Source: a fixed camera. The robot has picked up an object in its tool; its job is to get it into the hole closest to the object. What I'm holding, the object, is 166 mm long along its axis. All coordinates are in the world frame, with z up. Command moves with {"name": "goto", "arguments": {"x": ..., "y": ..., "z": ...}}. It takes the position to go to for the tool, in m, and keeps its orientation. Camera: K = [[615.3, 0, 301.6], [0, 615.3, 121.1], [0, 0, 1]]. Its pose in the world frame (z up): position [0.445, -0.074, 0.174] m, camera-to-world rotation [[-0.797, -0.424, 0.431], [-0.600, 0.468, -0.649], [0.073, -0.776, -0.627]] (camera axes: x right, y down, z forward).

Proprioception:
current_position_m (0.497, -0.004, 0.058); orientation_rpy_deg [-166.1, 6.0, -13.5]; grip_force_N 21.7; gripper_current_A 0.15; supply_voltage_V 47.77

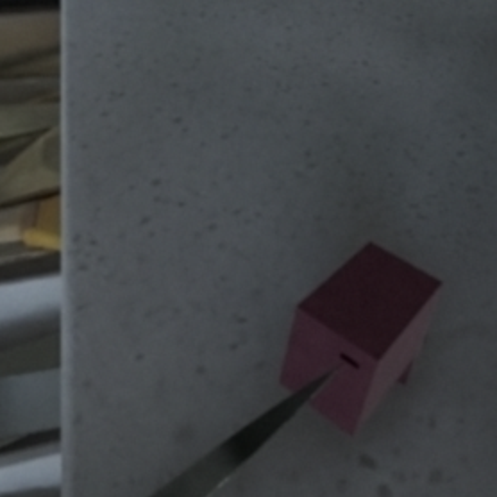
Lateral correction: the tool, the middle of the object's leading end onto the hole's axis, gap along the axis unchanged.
{"name": "goto", "arguments": {"x": 0.498, "y": -0.003, "z": 0.054}}
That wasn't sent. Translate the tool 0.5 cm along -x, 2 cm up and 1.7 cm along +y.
{"name": "goto", "arguments": {"x": 0.492, "y": 0.013, "z": 0.078}}
